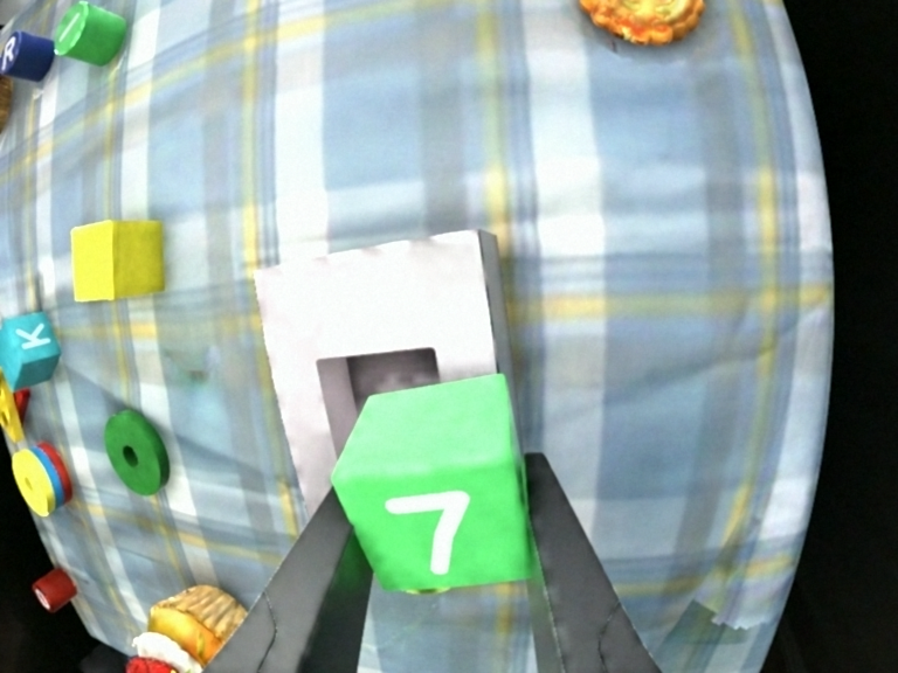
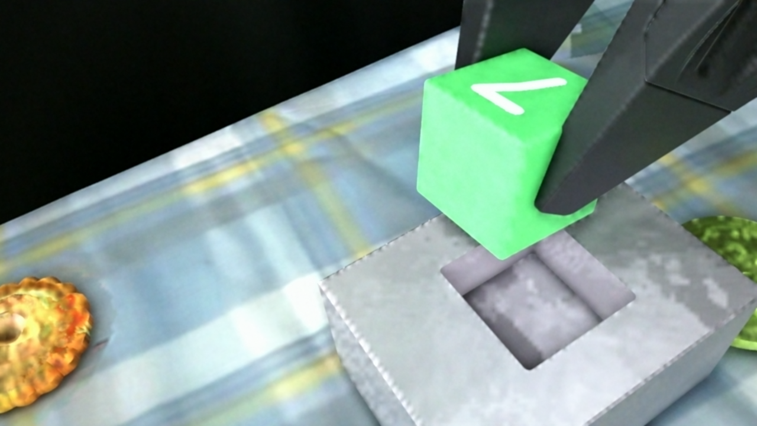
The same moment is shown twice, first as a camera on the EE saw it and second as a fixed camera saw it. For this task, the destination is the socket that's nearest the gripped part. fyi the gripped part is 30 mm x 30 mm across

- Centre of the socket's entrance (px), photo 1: (383, 414)
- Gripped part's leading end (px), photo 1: (450, 442)
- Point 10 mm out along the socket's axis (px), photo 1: (369, 429)
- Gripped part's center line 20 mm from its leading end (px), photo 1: (442, 499)
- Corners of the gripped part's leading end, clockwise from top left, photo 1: (368, 394), (504, 371), (525, 483), (404, 499)
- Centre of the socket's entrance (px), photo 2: (535, 282)
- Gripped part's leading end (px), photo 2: (503, 202)
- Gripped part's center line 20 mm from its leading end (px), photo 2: (516, 130)
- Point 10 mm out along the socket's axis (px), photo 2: (539, 257)
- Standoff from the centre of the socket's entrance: 8 mm
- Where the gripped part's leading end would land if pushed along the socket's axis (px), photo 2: (500, 223)
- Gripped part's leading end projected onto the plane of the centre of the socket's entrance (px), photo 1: (456, 428)
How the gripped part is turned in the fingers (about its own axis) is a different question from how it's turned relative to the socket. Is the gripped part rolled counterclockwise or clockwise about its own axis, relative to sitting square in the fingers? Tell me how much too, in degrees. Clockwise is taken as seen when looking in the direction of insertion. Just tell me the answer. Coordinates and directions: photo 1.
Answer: 11° counterclockwise
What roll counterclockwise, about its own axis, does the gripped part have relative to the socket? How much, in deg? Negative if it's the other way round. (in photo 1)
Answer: 3
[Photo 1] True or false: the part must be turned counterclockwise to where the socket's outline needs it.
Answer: False
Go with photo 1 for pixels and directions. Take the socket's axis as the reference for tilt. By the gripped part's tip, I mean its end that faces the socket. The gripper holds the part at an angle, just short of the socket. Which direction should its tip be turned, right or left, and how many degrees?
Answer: Right, 7 degrees
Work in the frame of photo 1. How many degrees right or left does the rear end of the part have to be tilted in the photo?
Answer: 7° left.
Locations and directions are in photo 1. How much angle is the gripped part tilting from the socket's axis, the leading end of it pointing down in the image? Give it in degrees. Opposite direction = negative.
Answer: -9
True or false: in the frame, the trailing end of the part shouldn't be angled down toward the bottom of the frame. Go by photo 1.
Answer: True
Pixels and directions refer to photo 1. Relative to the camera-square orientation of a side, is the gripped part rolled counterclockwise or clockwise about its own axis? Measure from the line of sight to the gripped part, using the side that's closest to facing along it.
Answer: Counterclockwise
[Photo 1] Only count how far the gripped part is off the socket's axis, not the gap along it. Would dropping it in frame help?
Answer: No
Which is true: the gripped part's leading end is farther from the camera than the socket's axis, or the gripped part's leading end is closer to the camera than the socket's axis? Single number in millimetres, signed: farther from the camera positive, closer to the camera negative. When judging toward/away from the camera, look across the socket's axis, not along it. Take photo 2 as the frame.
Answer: 16
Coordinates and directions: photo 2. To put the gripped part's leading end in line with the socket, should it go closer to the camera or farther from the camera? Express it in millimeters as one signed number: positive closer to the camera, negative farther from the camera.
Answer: 16
